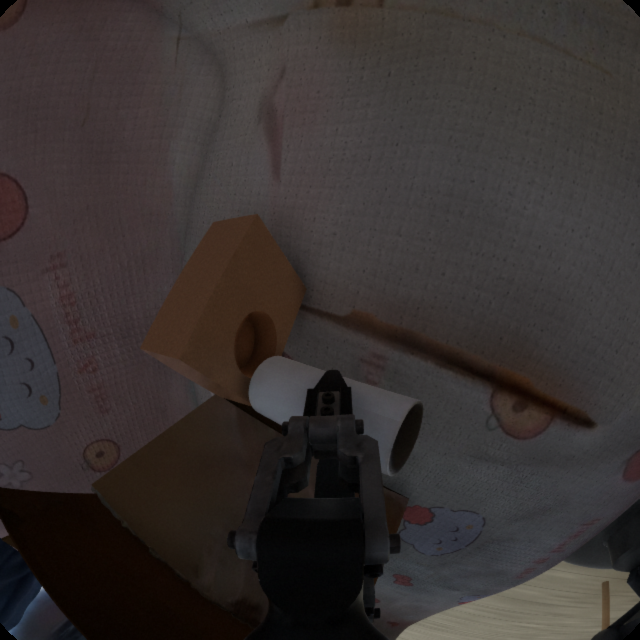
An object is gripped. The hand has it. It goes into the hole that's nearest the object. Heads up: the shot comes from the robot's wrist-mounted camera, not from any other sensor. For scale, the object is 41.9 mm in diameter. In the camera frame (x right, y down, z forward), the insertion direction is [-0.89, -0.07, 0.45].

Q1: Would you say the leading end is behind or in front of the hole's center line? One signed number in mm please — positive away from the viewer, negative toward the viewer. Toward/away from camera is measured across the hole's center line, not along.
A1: 15

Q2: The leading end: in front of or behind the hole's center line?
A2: behind

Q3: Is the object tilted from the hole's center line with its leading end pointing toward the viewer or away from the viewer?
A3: away

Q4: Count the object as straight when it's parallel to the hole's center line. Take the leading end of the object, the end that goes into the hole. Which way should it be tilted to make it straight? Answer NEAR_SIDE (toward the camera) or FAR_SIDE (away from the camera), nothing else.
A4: NEAR_SIDE

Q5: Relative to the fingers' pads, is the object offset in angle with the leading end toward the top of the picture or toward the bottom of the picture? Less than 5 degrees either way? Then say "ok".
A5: ok

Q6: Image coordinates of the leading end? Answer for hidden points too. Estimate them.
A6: [272, 385]

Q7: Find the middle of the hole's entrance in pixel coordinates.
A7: [257, 344]

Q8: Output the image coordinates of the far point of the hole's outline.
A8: [275, 349]

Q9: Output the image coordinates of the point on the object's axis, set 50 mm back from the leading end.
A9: [331, 410]

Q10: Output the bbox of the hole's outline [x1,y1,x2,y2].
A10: [234, 310, 276, 377]

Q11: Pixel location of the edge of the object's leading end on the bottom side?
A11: [264, 414]

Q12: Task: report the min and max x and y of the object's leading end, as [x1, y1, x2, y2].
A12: [248, 355, 293, 414]

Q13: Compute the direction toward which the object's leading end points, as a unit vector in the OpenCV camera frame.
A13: [-0.78, -0.16, 0.61]

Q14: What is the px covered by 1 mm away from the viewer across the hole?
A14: 0.9

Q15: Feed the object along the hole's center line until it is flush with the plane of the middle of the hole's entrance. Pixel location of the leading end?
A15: [263, 383]
